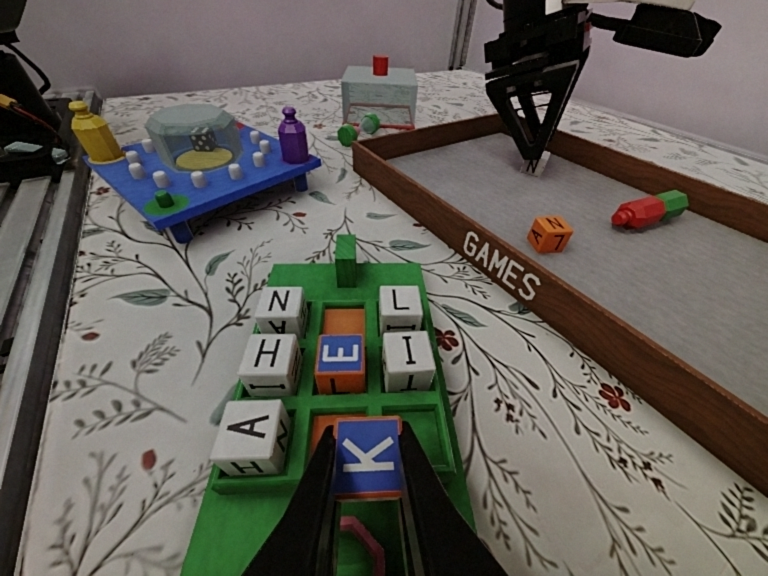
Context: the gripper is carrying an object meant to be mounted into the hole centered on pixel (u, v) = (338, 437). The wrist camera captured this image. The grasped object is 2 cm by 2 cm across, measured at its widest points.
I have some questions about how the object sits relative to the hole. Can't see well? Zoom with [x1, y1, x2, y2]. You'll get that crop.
[190, 286, 480, 576]
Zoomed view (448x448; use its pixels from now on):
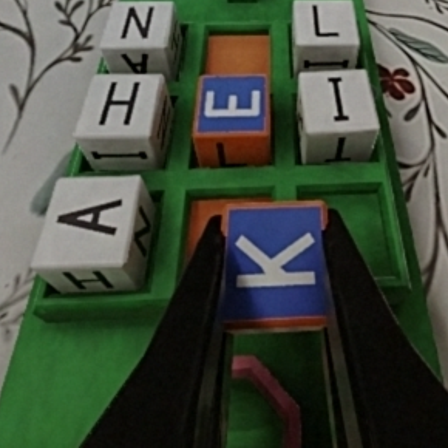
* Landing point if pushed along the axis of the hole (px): (275, 292)
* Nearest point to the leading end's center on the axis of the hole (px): (225, 213)
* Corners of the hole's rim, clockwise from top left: (186, 190), (274, 186), (276, 284), (175, 290)
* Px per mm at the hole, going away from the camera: 4.2
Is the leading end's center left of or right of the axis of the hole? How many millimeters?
Right, 9 mm
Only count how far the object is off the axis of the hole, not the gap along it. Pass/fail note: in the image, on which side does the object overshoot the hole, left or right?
Right
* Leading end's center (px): (275, 275)
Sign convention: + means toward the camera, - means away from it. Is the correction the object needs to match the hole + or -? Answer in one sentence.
The correction is -.
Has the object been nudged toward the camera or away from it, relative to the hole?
Toward it
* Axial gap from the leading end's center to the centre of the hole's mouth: 14 mm
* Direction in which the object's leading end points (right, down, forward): [-0.04, 0.60, 0.80]
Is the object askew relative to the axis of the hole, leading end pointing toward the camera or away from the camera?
Away
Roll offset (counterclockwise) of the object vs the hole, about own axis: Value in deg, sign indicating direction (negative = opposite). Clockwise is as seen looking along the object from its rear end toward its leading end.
-0.3
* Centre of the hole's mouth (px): (229, 234)
